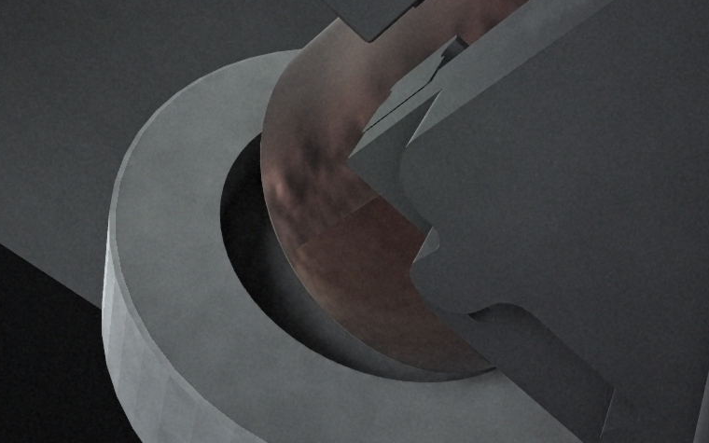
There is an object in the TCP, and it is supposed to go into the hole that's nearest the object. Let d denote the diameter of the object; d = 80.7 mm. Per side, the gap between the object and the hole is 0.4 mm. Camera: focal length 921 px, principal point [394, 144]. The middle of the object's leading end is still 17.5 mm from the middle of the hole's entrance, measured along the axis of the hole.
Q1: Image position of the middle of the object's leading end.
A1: [428, 186]

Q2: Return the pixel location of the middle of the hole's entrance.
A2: [396, 225]

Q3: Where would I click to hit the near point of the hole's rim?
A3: [338, 363]

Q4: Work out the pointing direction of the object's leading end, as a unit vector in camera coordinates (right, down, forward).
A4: [-0.53, 0.38, 0.76]

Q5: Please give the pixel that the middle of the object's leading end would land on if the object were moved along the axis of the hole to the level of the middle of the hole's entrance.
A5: [406, 237]

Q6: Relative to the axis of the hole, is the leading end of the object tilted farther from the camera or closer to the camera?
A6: farther

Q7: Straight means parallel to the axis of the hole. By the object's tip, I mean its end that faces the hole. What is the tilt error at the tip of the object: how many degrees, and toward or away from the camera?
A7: 11° away from the camera

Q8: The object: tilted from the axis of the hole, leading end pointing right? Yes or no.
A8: no

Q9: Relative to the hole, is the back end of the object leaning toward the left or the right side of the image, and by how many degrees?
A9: Toward the right side, 22 degrees

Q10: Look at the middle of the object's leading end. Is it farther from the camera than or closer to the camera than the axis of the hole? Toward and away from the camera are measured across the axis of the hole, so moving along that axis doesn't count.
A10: closer
